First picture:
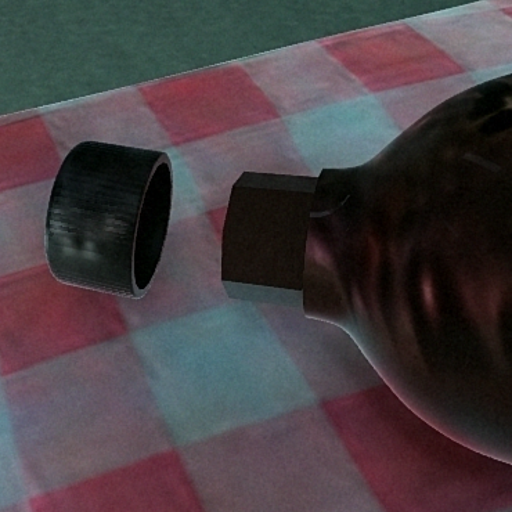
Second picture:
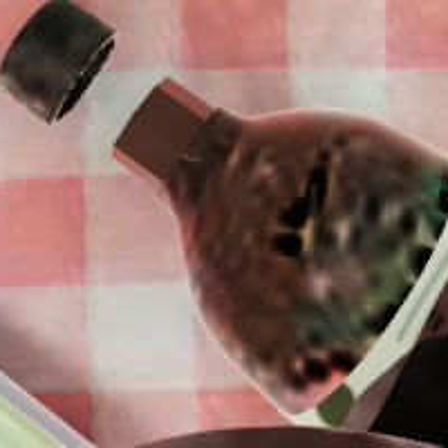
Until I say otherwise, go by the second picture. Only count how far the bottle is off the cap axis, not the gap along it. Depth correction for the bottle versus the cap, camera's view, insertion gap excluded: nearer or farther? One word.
farther
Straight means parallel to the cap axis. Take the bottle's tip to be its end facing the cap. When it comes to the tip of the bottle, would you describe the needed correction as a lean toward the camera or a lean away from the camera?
Toward
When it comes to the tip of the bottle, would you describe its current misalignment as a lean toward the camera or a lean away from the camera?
Away
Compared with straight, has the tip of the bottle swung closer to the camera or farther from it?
farther
